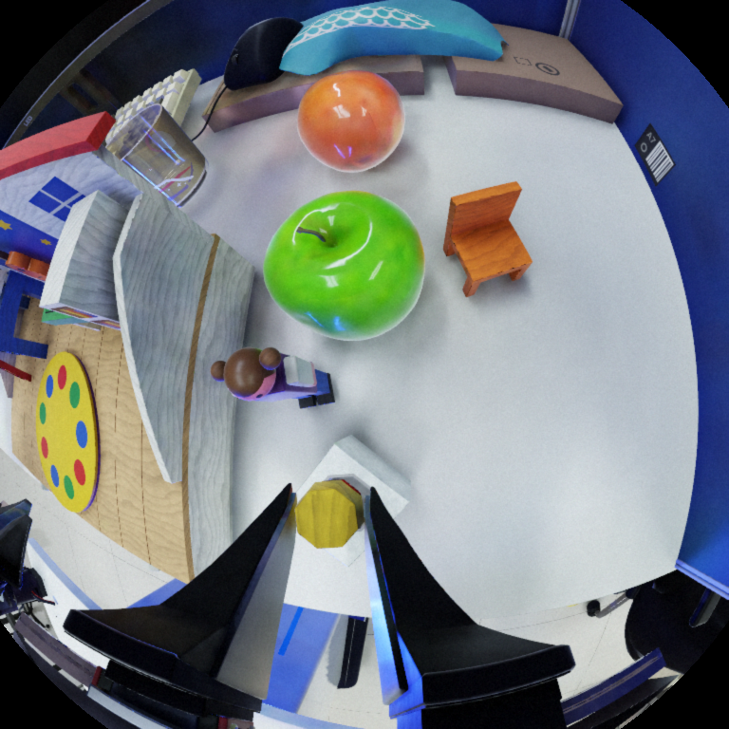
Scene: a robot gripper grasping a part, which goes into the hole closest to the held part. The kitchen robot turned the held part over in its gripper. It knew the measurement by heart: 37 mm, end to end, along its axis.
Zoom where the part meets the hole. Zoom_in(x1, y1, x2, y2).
zoom_in(250, 420, 410, 580)
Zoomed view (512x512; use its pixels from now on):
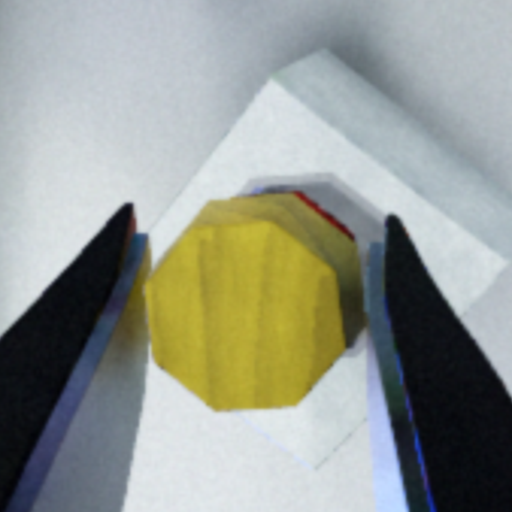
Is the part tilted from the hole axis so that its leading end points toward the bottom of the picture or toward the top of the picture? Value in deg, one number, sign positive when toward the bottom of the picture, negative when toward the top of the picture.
12
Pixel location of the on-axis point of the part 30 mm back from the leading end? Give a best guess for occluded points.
(251, 307)
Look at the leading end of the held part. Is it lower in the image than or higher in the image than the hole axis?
Higher
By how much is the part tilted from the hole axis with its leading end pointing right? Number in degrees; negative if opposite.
-9
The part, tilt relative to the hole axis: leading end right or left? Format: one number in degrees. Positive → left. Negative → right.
9
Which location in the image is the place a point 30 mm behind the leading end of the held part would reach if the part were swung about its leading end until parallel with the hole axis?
(203, 361)
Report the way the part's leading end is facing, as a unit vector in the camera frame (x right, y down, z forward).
[-0.01, 0.33, 0.94]
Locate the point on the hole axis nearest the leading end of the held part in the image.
(269, 316)
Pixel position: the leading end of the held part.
(276, 272)
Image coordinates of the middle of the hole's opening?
(303, 269)
